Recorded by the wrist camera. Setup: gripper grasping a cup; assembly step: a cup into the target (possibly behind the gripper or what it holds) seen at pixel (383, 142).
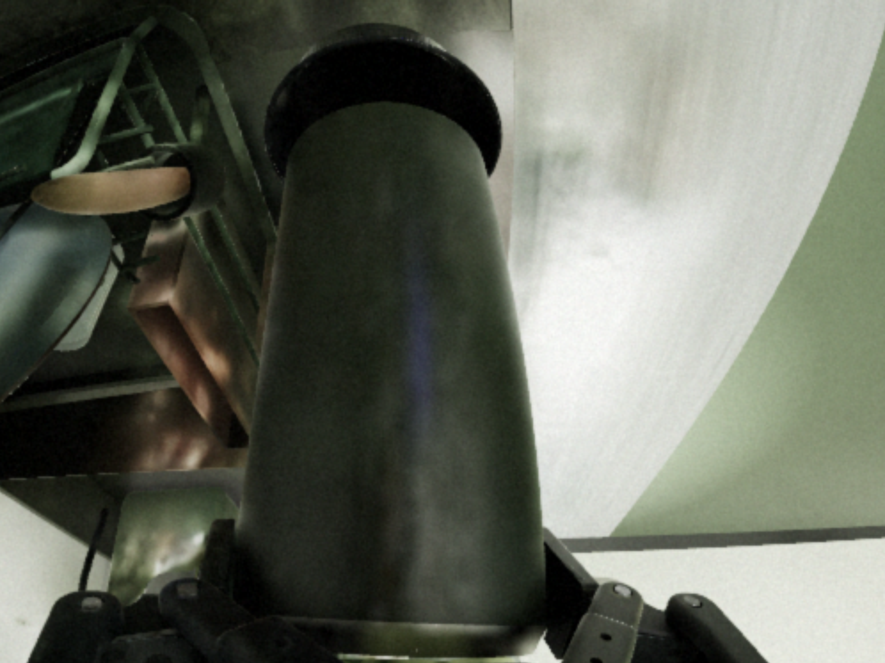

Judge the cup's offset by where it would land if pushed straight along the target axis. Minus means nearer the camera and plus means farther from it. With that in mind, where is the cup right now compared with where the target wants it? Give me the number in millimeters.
+9 mm
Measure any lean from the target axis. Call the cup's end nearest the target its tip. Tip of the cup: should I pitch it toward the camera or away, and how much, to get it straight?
Away, 11°
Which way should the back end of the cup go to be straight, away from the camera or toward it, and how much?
Toward the camera, 11 degrees.
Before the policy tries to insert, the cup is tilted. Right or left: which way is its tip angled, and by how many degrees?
Right, 2 degrees
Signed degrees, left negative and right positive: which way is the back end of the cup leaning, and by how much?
-2°
